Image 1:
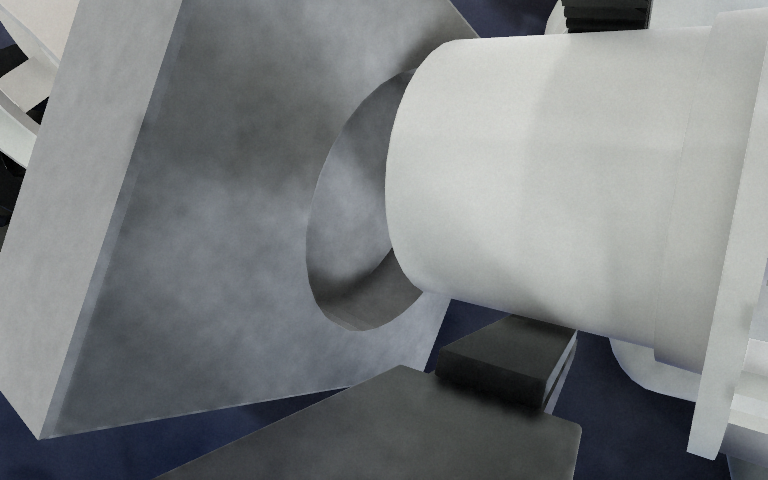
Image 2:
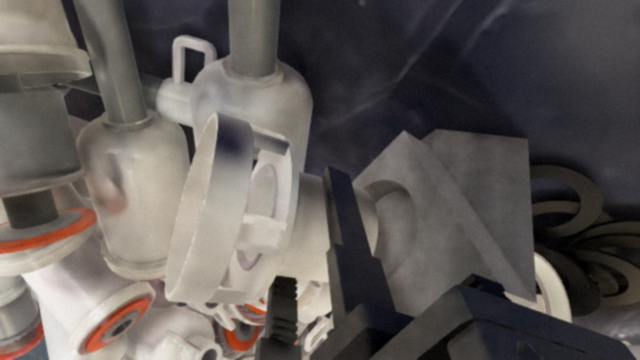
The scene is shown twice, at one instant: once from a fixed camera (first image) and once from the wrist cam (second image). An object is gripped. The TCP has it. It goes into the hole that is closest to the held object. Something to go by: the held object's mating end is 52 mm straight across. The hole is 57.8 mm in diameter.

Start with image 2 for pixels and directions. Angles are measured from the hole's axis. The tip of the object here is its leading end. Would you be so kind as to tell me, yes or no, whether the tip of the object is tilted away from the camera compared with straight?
No
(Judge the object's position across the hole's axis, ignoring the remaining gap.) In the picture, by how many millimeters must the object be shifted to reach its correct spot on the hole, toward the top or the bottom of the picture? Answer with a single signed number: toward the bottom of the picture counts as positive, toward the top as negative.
-7 mm
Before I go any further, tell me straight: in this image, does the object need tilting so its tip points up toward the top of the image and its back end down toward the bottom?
No
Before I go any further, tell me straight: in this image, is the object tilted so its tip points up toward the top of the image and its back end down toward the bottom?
Yes
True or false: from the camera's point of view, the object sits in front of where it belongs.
False
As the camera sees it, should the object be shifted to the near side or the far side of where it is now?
the near side
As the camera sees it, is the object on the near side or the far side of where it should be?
the far side
